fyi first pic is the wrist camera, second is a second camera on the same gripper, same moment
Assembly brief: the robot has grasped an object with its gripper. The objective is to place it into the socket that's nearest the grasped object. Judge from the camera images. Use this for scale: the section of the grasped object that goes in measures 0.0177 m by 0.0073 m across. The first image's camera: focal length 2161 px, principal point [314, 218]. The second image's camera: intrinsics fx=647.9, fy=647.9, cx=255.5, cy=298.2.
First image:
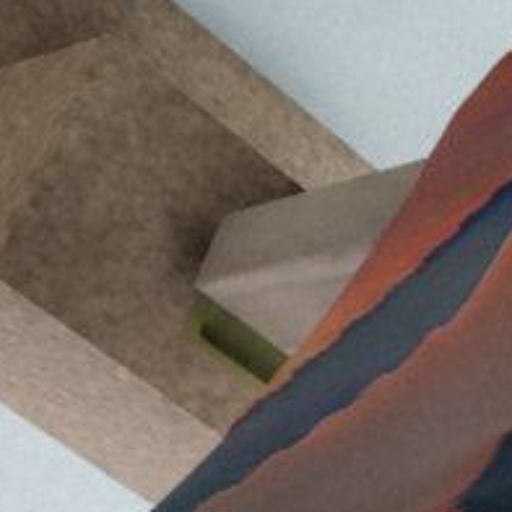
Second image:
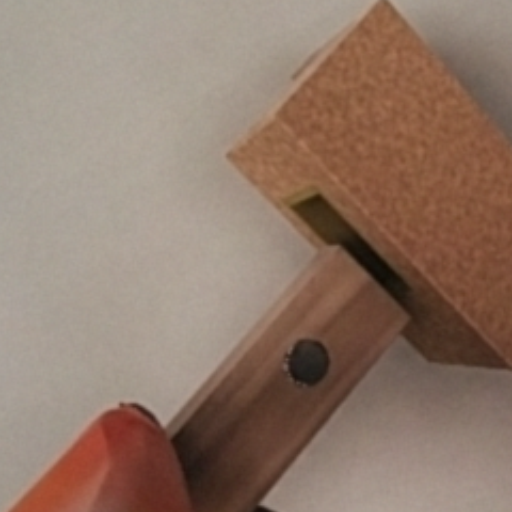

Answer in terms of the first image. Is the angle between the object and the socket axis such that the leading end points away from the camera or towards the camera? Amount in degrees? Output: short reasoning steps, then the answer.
Leading end at [282, 305]
10 mm back along its center line: [357, 288]
If it were straight, that would be at [353, 297]
The difference has a component of 5.2 px away from the camera
At about 9.7 px/mm, that's 5.2 / 9.7 = 0.5 mm
Its rear end leans asin(0.5 / 10) = 3° that way, so its leading end points towards the camera
Answer: Towards, 3°
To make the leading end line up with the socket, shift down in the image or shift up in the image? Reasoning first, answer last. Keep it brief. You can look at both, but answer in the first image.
Leading end at [282, 305], socket at [318, 344]
Gap along the axis ≈ 1.9 mm
Pushed straight in, it lands at [269, 307]
Its miss has a component of 41.8 px up in the image
Scale that way ≈ 11.59 px/mm
Offset = 41.8 / 11.59 = 3.6 mm
Answer: Down
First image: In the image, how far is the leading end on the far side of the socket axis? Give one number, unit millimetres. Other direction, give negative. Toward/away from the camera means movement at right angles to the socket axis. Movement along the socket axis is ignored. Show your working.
The first image: leading end at [282, 305], socket at [318, 344]
The second image: leading end at [367, 280], socket at [349, 247]
Let g be the gap along the axis, d the offset away from the first image's camera, and s the offset downward in the first image
s ≈ -3.6 mm
In the first image it looks -2.9 mm out along the axis: 0.6 g + 0.8 d + 0.01 s = -2.9
In the second image it looks 2.4 mm out along the axis: 0.92 g + 0.13 d - 0.37 s = 2.4
Solving: g = 1.9 mm, d = -5.0 mm
Answer: -5.0
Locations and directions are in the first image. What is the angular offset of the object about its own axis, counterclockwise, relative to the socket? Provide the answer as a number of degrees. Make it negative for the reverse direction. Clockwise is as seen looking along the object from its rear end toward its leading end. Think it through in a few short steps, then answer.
Across its leading end, its midline runs from [266, 342] to [297, 270]
Matched to the socket, that would run from [266, 342] to [297, 270]
So it's rolled about 0°
Answer: 0
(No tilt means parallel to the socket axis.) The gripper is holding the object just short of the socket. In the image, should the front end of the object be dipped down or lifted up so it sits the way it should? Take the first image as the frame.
up
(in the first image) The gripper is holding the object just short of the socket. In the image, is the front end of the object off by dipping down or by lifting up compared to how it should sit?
down
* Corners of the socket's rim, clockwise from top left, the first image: [256, 217], [430, 353], [380, 467], [197, 334]
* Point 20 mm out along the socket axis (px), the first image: [468, 331]
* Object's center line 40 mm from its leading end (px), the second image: [208, 469]
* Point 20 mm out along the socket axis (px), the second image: [275, 339]
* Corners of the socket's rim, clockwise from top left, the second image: [289, 206], [319, 193], [413, 291], [376, 294]
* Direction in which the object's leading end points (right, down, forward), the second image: [0.65, -0.74, 0.17]
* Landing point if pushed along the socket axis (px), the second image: [374, 272]
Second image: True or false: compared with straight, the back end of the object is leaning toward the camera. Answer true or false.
false
